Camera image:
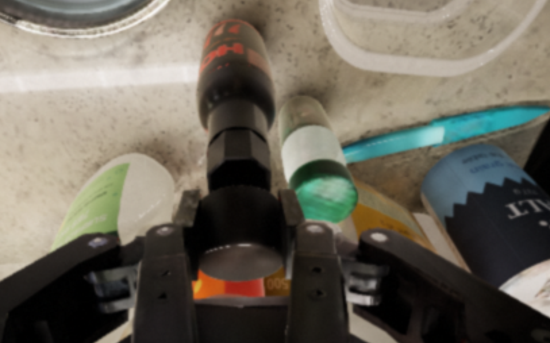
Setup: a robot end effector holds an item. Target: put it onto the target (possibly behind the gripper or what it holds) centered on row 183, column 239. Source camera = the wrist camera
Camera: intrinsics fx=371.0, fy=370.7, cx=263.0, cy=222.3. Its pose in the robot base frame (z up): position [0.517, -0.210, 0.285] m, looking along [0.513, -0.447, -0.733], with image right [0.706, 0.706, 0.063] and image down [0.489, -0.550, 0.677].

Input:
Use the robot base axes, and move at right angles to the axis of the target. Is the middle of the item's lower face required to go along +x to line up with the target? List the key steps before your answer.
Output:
Move right ≈ 0.4 mm, along [0.72, 0.69, 0.00]
Move farther from the camera ≈ -5.4 mm, along [0.69, -0.72, 0.00]
x: 0.4 × 0.72 + -5.4 × 0.69 = -3.4 mm
Final answer: No
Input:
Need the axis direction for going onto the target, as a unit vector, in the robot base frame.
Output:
[0.00, 0.00, -1.00]
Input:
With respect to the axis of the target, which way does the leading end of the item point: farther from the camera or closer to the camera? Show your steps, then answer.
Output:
Leading end at (239, 210)
20 mm back along its center line: (240, 252)
If it were straight, that would be at (240, 244)
The difference has a component of 9.3 px farther from the camera
At about 1.8 px/mm, that's 9.3 / 1.8 = 5.2 mm
Its rear end leans asin(5.2 / 20) = 15° that way, so its leading end points closer to the camera
Final answer: Closer
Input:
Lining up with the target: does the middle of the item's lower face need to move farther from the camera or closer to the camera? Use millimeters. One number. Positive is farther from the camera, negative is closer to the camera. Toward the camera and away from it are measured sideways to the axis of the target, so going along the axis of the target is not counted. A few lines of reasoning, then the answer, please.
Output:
Leading end at (239, 210), target at (239, 183)
Gap along the axis ≈ 11.1 mm
Pushed straight on, it lands at (238, 193)
Its miss has a component of 10.0 px farther from the camera
Scale that way ≈ 1.84 px/mm
Offset = 10.0 / 1.84 = 5.4 mm
Final answer: -5.4
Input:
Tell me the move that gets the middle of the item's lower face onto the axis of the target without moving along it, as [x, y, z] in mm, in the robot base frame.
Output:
[-3.5, 4.2, 0.0]
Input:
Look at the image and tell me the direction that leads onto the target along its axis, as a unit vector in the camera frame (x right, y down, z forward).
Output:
[-0.06, -0.68, 0.73]
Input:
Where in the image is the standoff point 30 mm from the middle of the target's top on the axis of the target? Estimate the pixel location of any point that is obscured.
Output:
(240, 232)
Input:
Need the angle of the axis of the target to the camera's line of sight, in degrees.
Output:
37
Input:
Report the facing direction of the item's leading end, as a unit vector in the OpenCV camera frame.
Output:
[-0.05, -0.84, 0.53]
